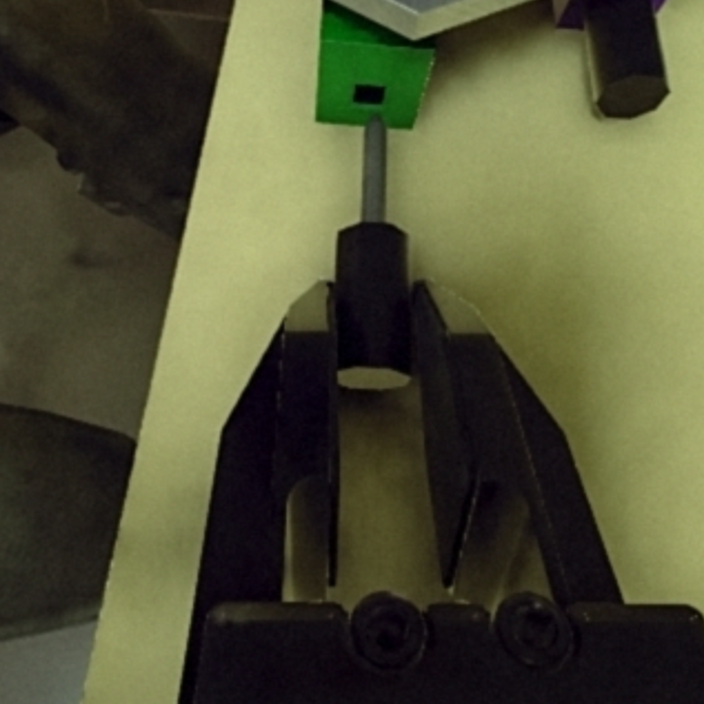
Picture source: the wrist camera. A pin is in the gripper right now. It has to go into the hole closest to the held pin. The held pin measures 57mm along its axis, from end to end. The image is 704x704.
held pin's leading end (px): [375, 115]
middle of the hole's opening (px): [369, 96]
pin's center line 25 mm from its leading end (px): [373, 219]
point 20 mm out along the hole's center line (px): [365, 178]
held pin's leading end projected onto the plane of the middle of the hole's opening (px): [376, 104]
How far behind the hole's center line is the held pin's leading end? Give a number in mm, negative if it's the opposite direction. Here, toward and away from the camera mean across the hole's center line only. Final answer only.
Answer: 3
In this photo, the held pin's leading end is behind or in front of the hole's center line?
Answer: behind
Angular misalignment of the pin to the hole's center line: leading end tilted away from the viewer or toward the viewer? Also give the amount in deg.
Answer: 0°
